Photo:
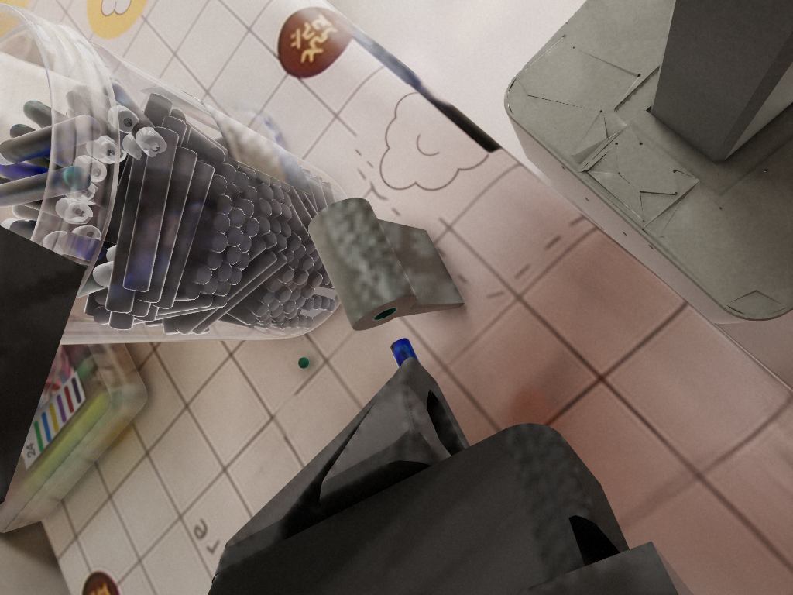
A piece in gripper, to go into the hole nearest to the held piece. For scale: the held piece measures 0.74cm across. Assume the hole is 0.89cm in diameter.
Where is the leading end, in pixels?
(398, 342)
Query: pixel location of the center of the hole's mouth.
(385, 314)
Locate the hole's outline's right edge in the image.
(396, 308)
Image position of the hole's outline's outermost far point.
(386, 316)
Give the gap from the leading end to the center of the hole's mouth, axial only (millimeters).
12.1
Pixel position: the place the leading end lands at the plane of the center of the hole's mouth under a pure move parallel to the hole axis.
(384, 312)
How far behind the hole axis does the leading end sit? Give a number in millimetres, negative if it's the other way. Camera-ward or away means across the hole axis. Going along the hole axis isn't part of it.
-2.0
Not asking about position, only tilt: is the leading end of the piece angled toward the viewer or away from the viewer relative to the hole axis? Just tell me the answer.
Away
